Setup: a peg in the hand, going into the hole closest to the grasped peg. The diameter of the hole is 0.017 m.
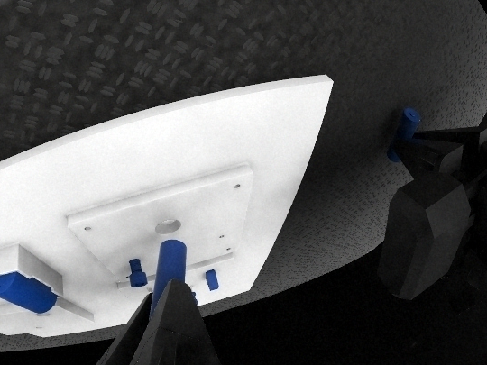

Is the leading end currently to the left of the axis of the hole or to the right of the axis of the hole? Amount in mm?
0.3 mm left
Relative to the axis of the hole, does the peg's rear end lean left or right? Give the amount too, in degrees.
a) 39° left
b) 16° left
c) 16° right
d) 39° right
b
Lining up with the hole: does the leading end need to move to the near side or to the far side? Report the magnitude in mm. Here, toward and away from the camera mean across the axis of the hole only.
6.1 mm to the far side
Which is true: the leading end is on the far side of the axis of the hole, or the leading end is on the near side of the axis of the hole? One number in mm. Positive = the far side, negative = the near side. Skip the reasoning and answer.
-6.1
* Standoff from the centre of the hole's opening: 17.7 mm
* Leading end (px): [173, 247]
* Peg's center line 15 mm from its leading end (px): [171, 268]
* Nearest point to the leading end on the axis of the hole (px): [174, 251]
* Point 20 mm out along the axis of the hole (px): [175, 255]
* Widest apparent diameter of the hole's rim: 27 px
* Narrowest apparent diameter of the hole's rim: 13 px
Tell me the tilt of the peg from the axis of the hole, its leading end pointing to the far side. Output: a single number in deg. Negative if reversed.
+17
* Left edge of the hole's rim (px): [155, 230]
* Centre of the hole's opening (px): [168, 227]
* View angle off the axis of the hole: 61°
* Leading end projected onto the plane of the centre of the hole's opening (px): [166, 222]
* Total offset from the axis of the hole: 6.1 mm
